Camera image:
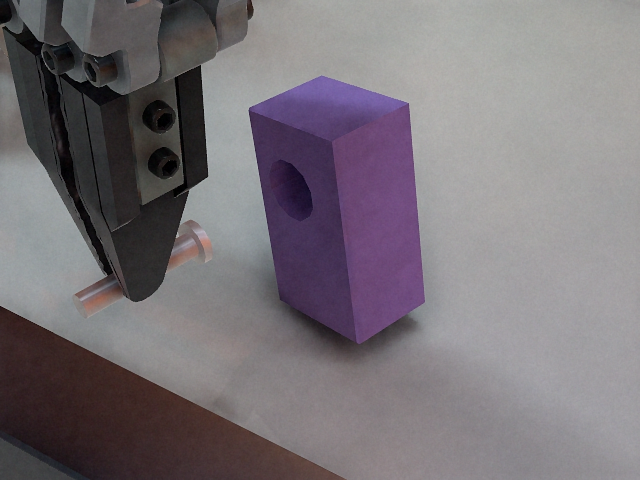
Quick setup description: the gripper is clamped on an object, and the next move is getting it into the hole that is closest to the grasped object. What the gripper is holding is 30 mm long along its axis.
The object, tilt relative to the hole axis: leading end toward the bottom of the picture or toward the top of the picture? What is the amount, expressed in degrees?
2° up

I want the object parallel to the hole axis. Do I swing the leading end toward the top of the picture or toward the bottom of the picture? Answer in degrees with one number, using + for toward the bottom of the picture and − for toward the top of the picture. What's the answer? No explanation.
+2

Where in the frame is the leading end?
[199, 240]

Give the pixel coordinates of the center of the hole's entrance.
[290, 190]

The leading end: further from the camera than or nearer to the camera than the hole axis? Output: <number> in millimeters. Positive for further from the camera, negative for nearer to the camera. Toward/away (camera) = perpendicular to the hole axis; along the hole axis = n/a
-6.5

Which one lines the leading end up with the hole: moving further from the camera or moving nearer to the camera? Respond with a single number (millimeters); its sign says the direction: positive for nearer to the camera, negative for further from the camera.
-6.5

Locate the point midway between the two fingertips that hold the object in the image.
[135, 291]

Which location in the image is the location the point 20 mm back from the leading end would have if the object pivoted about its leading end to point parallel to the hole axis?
[121, 280]

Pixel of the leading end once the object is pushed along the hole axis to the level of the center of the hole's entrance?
[304, 185]

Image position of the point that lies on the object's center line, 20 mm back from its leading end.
[121, 283]

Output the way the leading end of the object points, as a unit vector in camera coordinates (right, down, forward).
[0.75, -0.45, 0.49]

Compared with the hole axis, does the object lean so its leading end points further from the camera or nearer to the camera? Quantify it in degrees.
2° nearer

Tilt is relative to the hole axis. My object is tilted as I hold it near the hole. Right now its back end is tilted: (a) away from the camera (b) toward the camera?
a

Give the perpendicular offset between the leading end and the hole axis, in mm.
6.5
